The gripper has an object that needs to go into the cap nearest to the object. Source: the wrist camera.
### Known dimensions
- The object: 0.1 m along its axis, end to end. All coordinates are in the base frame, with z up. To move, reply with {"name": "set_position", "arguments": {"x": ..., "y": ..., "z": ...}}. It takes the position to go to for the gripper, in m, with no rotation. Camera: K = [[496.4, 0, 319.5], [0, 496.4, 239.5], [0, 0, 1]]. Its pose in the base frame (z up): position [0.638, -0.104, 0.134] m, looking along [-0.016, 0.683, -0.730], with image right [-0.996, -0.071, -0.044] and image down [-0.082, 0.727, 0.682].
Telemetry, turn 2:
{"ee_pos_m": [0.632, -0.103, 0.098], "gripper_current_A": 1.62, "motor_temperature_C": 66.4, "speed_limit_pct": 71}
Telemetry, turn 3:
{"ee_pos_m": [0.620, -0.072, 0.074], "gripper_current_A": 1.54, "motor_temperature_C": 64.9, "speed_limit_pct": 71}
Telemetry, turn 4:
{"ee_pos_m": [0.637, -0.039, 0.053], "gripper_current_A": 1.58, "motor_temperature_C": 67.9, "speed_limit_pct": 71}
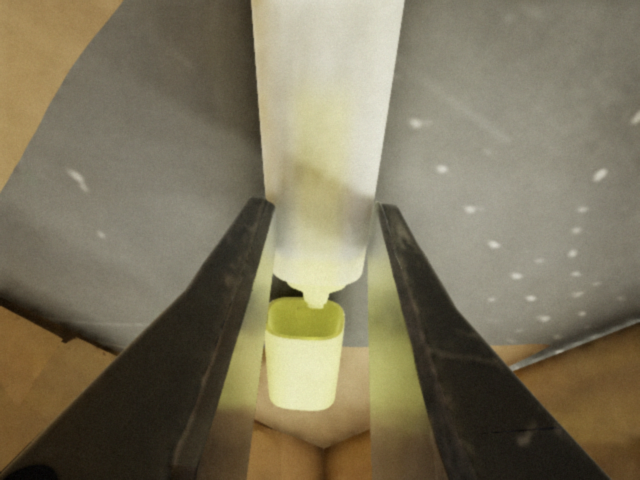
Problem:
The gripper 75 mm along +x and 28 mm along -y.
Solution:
{"name": "set_position", "arguments": {"x": 0.712, "y": -0.067, "z": 0.053}}

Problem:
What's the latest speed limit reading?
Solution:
71%

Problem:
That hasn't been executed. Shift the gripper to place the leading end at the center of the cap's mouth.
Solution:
{"name": "set_position", "arguments": {"x": 0.640, "y": -0.037, "z": 0.056}}

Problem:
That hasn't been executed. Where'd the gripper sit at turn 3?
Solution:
[0.620, -0.072, 0.074]
